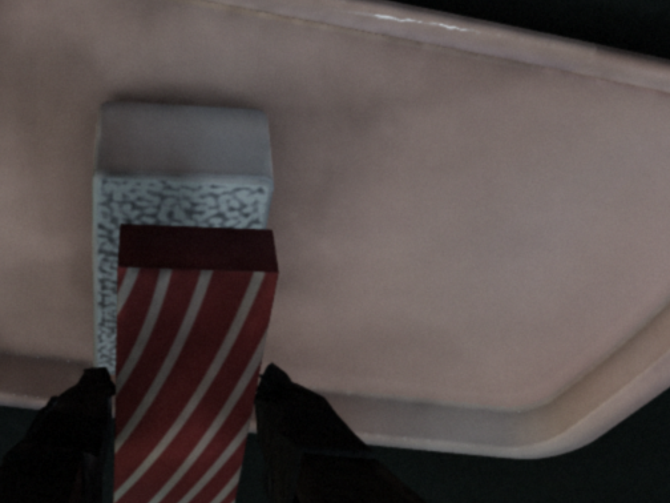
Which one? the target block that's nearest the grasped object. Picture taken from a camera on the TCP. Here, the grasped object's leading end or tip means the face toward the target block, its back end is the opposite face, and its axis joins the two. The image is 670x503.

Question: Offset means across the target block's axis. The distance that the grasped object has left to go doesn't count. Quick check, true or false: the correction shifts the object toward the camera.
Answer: False

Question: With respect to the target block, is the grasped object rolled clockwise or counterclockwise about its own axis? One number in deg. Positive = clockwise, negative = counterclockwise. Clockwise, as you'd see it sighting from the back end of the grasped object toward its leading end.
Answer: 0

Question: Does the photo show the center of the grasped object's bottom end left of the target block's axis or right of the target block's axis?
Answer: right

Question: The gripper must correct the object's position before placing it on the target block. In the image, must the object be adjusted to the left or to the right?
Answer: To the left

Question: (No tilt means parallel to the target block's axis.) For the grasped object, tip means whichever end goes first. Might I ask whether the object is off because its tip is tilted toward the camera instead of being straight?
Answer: No

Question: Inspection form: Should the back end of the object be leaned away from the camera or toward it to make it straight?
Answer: The back end should be leaned 7° away from the camera.
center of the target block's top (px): [172, 293]
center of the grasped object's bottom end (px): [181, 376]
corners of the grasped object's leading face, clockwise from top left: [120, 218], [272, 225], [226, 488], [115, 485]
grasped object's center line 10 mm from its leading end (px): [182, 418]
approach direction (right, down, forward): [-0.01, -0.78, 0.62]
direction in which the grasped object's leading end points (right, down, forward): [-0.02, -0.70, 0.71]
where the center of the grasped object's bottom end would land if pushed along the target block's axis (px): [181, 250]
